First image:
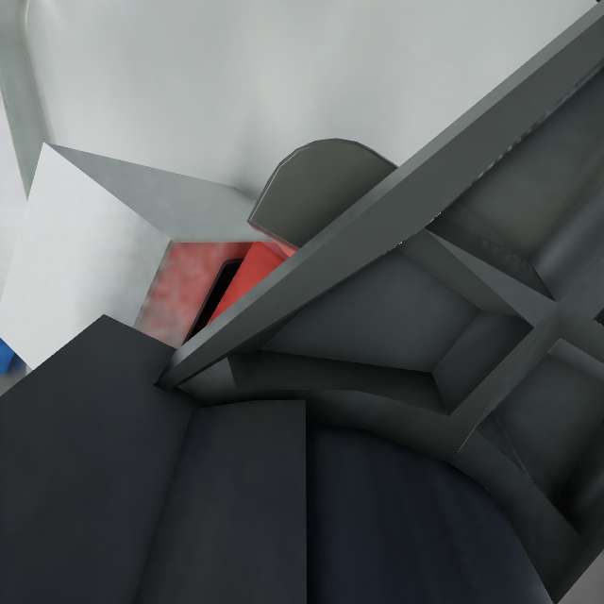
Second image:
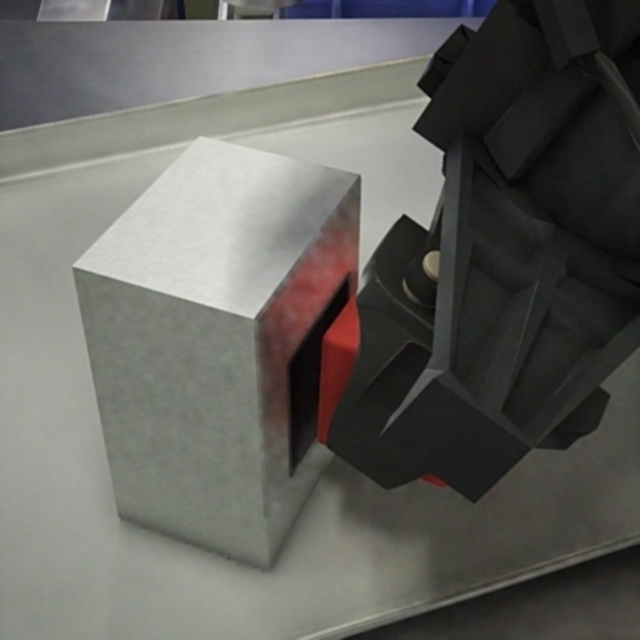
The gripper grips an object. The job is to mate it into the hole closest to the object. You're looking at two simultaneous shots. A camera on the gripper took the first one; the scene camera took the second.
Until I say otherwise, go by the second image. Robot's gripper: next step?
Roll the object 2 degrees anticlockwise, as seen from its back end. Shift the object 7.6 mm toward the bottom of the picture and 7.6 mm nearer to the camera. Then push it straight in.
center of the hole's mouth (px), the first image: [234, 303]
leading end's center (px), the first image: [254, 283]
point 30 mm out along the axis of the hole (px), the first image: [300, 354]
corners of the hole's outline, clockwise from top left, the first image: [225, 264], [282, 258], [241, 331], [178, 357]
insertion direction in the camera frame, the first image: [-0.78, -0.58, 0.24]
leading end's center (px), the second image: [345, 352]
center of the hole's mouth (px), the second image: [320, 374]
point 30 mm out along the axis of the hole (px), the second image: [428, 407]
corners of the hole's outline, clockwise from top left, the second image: [348, 277], [345, 382], [292, 472], [289, 364]
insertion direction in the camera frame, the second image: [-0.92, -0.26, 0.30]
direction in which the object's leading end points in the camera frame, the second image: [-0.91, -0.29, 0.30]
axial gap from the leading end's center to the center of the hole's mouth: 2.8 mm
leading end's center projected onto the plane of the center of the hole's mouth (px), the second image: [336, 349]
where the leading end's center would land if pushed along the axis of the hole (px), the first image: [248, 279]
